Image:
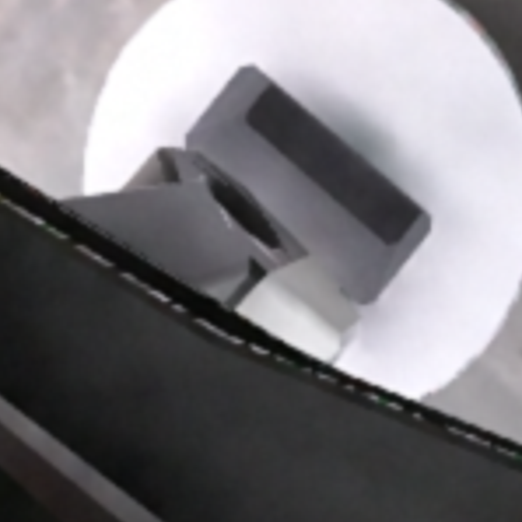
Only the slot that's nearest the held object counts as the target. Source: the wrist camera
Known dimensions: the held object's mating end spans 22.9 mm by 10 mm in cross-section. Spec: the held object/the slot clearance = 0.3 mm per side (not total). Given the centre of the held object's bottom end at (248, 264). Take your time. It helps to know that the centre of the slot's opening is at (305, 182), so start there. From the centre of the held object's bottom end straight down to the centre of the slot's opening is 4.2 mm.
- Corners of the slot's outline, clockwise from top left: (246, 58), (438, 221), (367, 311), (177, 144)
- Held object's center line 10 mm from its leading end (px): (219, 275)
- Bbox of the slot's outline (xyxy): [177, 58, 438, 311]
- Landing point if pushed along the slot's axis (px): (255, 257)

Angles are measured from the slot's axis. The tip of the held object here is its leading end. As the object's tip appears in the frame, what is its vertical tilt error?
Tip tilted down

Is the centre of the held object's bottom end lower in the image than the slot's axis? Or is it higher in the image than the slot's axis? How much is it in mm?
Lower, 7.0 mm

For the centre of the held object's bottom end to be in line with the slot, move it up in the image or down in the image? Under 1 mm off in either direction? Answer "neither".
Up

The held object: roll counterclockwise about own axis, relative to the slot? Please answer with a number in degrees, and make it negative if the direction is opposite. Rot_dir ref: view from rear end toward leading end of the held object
-3

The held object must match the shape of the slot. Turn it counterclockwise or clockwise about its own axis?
Counterclockwise

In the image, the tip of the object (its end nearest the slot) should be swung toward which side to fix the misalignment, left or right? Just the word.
left

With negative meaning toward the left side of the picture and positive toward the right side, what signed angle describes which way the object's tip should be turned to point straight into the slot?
-5°

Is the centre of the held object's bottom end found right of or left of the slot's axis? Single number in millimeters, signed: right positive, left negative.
-4.9

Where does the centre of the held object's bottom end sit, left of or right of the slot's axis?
Left
